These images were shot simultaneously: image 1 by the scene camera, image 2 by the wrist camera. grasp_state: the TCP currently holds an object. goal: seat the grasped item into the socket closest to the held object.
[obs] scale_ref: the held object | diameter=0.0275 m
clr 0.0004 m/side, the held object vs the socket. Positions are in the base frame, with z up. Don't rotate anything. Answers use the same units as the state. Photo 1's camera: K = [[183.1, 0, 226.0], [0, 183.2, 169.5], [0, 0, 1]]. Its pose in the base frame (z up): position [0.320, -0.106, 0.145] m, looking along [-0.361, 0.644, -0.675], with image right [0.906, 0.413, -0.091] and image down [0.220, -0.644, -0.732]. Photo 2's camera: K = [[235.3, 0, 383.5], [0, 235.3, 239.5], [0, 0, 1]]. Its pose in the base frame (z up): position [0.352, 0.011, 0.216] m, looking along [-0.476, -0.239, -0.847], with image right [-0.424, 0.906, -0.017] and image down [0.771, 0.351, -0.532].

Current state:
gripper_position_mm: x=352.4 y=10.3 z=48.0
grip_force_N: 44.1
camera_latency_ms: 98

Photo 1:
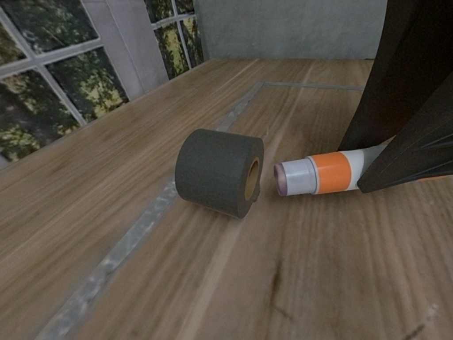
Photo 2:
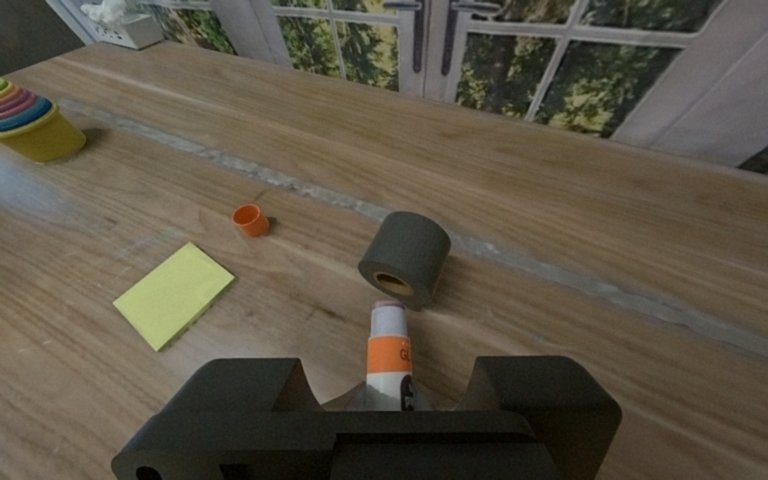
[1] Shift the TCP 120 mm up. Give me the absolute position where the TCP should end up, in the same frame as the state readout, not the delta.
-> x=352.4 y=10.3 z=168.0
